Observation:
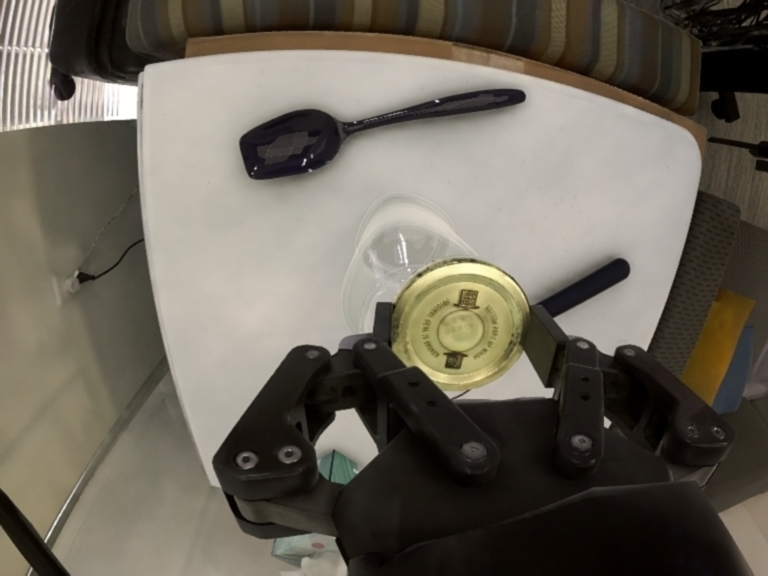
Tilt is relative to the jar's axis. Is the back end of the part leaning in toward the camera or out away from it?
toward
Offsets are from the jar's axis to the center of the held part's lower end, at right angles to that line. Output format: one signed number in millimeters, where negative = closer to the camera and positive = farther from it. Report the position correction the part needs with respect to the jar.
4.6
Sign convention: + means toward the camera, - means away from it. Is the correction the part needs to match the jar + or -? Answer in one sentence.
The correction is -.
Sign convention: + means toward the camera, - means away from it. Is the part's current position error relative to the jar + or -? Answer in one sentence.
The error is +.
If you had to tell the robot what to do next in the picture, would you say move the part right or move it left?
I'd say move it left.
